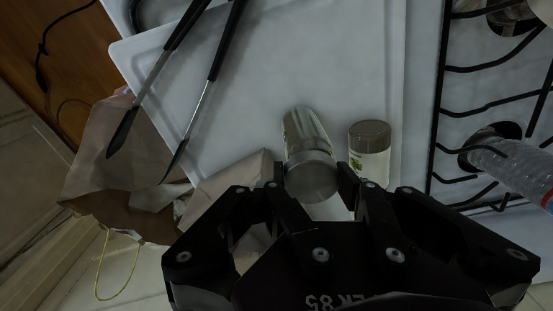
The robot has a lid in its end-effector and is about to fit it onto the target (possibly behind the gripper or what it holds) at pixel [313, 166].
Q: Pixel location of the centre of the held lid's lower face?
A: (309, 173)
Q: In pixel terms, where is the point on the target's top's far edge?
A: (318, 184)
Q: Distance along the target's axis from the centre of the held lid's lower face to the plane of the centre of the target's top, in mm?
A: 7.2 mm
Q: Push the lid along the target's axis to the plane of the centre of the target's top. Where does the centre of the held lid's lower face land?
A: (307, 168)
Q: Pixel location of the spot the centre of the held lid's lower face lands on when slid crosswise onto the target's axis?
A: (315, 171)
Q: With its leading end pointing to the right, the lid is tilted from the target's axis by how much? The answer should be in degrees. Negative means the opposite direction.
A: 1.8
